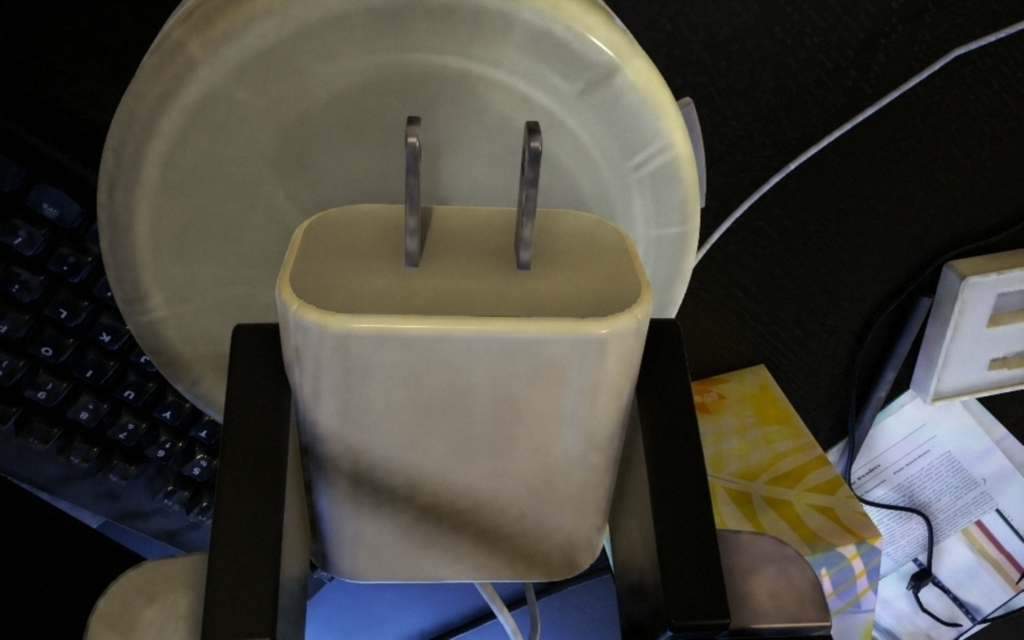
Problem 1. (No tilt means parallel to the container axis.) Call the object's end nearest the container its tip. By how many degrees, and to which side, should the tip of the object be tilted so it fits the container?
5° to the left
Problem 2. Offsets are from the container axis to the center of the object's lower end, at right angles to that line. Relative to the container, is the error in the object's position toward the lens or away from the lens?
Toward the lens
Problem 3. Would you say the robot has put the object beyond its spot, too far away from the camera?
No
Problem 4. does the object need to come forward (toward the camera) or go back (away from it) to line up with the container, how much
back, 5.1 mm
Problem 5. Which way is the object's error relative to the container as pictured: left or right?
Right
